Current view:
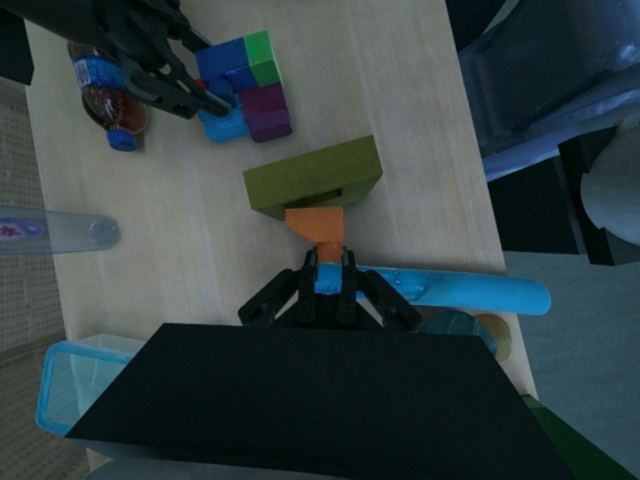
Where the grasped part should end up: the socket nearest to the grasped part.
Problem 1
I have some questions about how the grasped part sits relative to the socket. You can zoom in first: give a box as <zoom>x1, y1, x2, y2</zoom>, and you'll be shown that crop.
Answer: <zoom>250, 160, 380, 290</zoom>
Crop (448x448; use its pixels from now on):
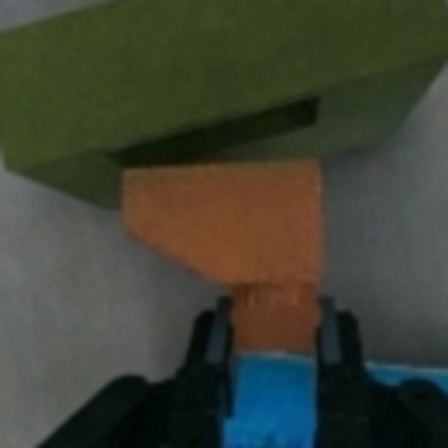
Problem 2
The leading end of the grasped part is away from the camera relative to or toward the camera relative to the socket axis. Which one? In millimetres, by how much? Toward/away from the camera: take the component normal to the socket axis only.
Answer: Can't tell exactly from this view: somewhere between 1.0 mm away and 20.0 mm away. I'd look again from closer, or from another side.
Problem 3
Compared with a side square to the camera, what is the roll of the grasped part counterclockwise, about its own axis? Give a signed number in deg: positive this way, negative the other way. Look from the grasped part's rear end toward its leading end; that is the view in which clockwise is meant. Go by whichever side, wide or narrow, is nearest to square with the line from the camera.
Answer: +6
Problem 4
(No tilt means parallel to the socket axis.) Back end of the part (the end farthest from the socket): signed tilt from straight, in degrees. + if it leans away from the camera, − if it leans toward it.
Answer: -8°
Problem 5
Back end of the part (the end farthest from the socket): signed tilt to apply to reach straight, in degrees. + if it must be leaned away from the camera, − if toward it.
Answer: 8°
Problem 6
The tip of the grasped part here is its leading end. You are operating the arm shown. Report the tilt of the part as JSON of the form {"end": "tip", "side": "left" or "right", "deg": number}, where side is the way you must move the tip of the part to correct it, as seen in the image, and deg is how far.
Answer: {"end": "tip", "side": "left", "deg": 12}
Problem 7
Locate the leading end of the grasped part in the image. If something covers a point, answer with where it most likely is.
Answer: (224, 177)
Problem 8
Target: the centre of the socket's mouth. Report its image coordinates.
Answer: (216, 138)
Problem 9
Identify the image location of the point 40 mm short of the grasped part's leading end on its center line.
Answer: (228, 298)
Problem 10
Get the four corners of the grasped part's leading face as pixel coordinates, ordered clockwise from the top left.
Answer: (121, 168), (319, 156), (315, 186), (144, 195)
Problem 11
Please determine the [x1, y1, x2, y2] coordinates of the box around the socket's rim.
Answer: [102, 95, 320, 173]
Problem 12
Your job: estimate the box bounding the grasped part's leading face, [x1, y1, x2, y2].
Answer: [121, 156, 319, 195]
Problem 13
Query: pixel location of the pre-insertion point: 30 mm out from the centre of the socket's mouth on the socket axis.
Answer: (239, 230)
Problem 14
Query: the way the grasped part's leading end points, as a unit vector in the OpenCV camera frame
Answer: [-0.03, -0.99, 0.15]
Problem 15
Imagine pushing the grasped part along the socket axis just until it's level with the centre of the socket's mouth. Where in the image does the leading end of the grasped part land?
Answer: (216, 146)
